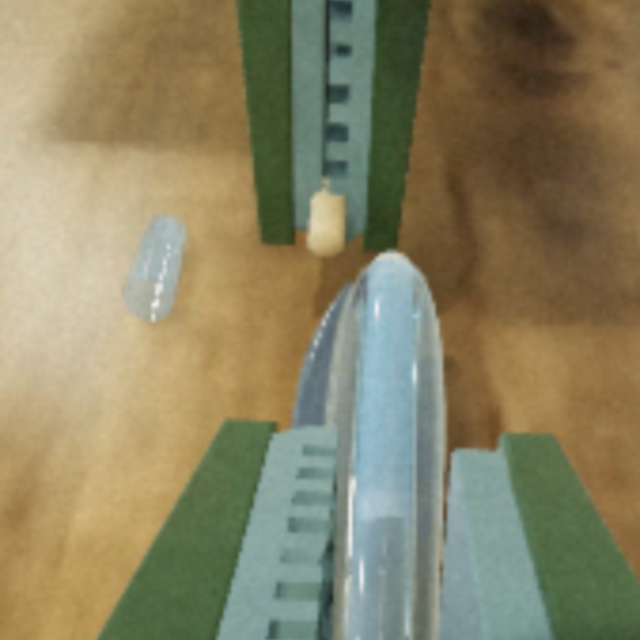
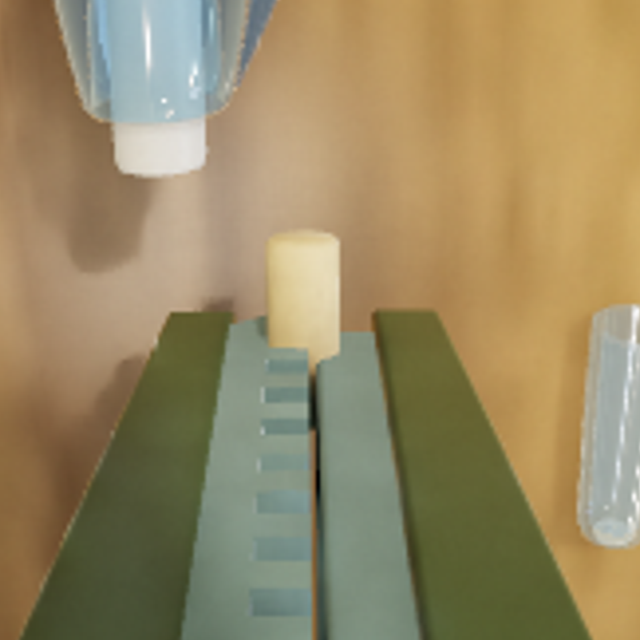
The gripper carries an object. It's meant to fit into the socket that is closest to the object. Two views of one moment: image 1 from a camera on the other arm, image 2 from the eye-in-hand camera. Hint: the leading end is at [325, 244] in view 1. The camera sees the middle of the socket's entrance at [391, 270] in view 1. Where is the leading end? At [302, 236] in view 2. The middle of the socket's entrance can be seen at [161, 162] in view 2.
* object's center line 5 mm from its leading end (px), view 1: [328, 209]
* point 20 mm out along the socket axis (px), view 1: [395, 157]
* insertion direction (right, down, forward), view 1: [-0.04, 0.78, -0.62]
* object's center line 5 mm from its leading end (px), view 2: [303, 335]
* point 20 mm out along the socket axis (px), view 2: [184, 523]
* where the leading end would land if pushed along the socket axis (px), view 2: [300, 156]
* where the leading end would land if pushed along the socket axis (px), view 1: [323, 269]
